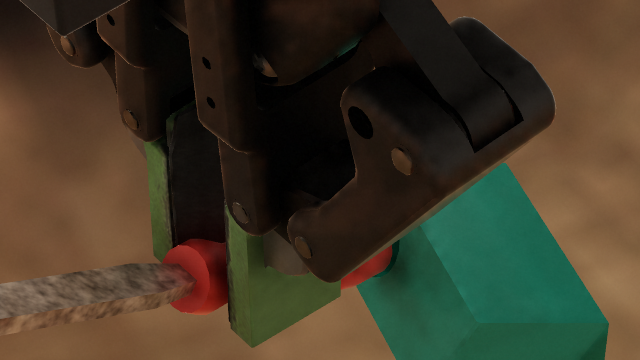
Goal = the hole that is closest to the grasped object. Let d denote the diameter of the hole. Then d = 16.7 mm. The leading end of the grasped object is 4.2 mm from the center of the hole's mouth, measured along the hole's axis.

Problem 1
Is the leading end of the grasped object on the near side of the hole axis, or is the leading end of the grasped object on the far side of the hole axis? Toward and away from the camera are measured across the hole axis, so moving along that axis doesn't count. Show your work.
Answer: Leading end at (371, 248), hole at (376, 241)
Gap along the axis ≈ 4.2 mm
Pushed straight in, it lands at (386, 248)
Its miss has a component of 9.6 px to the near side
Scale that way ≈ 2.69 px/mm
Offset = 9.6 / 2.69 = 3.6 mm
Answer: Near side
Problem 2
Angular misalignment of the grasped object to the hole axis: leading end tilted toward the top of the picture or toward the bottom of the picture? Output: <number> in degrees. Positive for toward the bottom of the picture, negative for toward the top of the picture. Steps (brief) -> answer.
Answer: Leading end at (371, 248)
50 mm back along its center line: (224, 272)
If it were straight, that would be at (187, 242)
The difference has a component of 28.9 px toward the bottom of the picture
At about 4.75 px/mm, that's 28.9 / 4.75 = 6.1 mm
Its tail end leans asin(6.1 / 50) = 7° that way, so its leading end points toward the top of the picture
Answer: -7
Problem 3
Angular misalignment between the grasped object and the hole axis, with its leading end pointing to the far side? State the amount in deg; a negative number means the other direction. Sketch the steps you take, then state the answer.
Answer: If it were straight, the grasped object would be seen about 52° from end-on
It's seen about 38° from end-on
Its tail end leans 52 - 38 = 14° to the near side, so its leading end points to the far side
Answer: +14
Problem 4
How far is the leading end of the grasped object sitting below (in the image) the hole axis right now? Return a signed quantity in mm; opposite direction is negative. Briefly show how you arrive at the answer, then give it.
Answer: Leading end at (371, 248), hole at (376, 241)
Gap along the axis ≈ 4.2 mm
Pushed straight in, it lands at (386, 248)
Its miss has a component of 7.1 px toward the bottom of the picture
Scale that way ≈ 4.32 px/mm
Offset = 7.1 / 4.32 = 1.6 mm
Answer: +1.6
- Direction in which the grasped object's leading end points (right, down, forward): [0.63, -0.07, 0.77]
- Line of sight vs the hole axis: 52°
